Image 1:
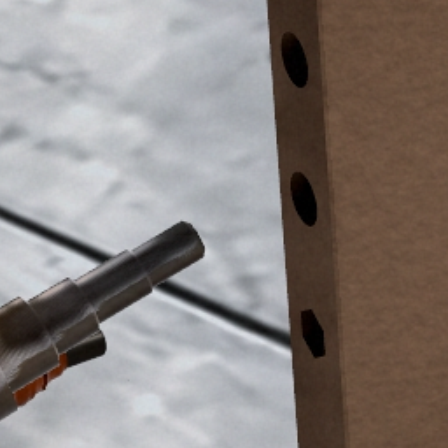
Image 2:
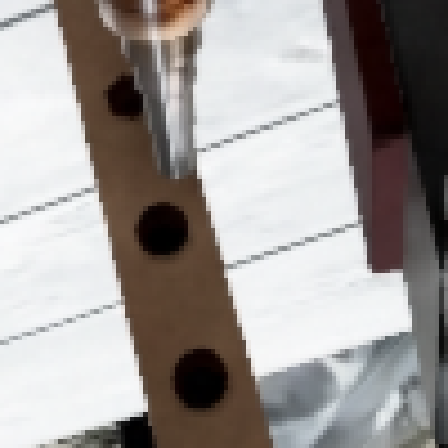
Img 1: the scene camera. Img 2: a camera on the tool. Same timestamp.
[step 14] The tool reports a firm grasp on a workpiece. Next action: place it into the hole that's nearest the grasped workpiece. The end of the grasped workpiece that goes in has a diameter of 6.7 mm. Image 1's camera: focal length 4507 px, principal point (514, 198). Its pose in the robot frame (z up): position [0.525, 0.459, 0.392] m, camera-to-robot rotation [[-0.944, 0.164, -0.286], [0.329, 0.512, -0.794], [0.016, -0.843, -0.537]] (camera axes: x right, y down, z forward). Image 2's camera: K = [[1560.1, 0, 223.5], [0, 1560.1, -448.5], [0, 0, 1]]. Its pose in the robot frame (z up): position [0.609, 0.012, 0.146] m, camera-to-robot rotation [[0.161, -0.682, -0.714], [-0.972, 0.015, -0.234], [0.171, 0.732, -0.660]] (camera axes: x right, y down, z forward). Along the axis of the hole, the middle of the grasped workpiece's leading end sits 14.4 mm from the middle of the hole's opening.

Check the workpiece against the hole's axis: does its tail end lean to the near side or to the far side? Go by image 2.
Far side
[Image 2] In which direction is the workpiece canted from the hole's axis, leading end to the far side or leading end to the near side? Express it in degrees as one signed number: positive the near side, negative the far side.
18
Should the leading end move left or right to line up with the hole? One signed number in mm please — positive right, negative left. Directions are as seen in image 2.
-3.5
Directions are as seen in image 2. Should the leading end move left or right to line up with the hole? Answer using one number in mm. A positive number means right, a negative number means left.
-3.5
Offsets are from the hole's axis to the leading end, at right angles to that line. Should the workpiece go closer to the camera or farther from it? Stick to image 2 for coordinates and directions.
Closer
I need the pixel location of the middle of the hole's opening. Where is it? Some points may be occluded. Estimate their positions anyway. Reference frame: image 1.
(303, 198)
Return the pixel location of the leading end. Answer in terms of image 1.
(196, 236)
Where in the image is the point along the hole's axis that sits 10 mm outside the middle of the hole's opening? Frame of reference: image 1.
(237, 218)
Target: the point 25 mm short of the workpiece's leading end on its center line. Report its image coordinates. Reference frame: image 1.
(36, 332)
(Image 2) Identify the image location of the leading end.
(177, 164)
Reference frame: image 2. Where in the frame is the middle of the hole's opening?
(162, 229)
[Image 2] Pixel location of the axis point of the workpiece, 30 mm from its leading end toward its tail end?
(158, 11)
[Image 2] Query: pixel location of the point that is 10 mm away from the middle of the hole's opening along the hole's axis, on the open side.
(158, 204)
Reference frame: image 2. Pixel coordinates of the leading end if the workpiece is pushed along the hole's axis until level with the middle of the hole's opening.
(182, 201)
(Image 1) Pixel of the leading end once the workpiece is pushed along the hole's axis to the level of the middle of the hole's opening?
(292, 208)
